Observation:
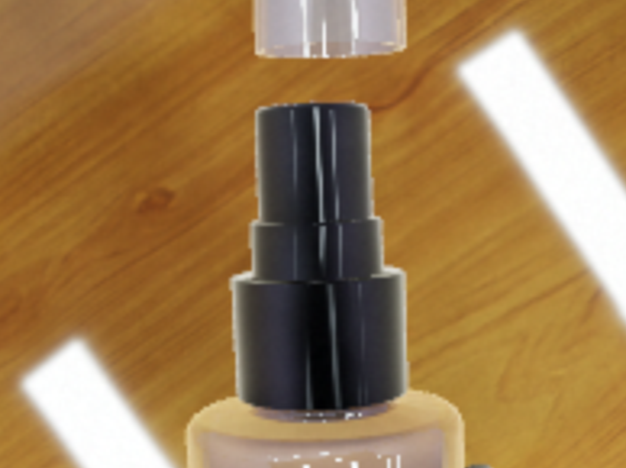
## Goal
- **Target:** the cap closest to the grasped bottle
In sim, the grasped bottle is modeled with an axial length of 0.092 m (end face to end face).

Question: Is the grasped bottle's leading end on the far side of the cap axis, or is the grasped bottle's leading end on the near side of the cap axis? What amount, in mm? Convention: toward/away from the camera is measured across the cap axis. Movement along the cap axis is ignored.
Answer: Unclear from this view: somewhere between 14.0 mm to the near side and 3.0 mm to the far side. I'd look again from closer, or from another side.

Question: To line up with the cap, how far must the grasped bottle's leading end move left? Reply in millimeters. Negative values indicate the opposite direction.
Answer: -2.7

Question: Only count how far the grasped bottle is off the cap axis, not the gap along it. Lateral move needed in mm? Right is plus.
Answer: 2.7 mm

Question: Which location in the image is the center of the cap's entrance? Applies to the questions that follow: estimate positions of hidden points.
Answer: [330, 50]

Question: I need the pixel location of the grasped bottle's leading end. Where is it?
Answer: [311, 106]

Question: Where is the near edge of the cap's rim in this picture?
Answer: [331, 42]

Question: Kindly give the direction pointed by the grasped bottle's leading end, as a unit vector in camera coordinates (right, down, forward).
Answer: [-0.03, -0.98, -0.18]

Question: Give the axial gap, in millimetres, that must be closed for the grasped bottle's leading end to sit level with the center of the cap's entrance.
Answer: 7.2 mm

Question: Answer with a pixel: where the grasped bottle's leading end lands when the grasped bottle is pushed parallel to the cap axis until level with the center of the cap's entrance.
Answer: [309, 51]
